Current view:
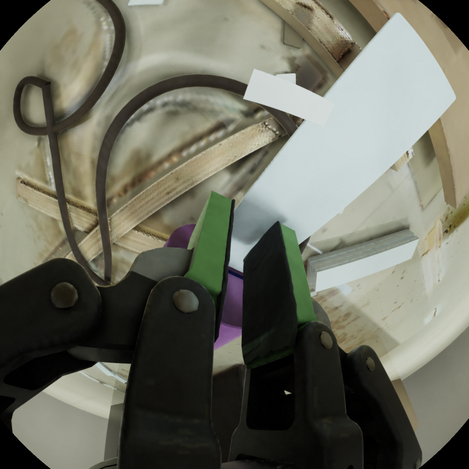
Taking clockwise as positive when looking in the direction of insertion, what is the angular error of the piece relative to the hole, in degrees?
7°
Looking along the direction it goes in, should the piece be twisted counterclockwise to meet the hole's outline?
Yes.
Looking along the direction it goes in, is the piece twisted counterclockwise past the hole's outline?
No.
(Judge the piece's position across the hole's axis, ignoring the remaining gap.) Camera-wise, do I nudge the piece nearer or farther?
nearer
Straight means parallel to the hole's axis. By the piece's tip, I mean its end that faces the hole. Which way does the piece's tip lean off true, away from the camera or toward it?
Away
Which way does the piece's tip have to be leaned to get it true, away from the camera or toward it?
Toward
